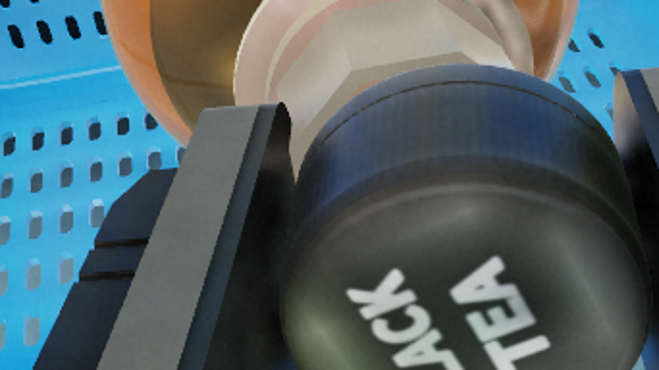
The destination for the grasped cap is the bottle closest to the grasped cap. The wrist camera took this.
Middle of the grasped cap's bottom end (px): (460, 212)
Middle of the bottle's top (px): (418, 173)
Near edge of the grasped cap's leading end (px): (407, 69)
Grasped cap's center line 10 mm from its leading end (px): (463, 280)
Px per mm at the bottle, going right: 10.9
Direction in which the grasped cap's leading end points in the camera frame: [0.02, -0.56, 0.83]
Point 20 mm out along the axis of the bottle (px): (468, 308)
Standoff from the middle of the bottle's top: 3.8 mm
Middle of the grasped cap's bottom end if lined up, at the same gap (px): (426, 195)
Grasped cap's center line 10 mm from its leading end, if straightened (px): (487, 277)
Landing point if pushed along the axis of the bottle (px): (451, 190)
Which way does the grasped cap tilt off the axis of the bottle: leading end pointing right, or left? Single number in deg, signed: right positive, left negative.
+11
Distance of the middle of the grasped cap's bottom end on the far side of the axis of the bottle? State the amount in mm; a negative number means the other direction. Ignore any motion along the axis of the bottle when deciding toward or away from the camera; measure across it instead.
+3.0
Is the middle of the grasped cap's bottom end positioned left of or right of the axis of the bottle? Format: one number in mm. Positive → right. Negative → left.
+2.3
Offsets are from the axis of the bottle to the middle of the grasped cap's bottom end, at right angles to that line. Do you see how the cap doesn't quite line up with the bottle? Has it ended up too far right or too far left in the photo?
It's ended up too far right.
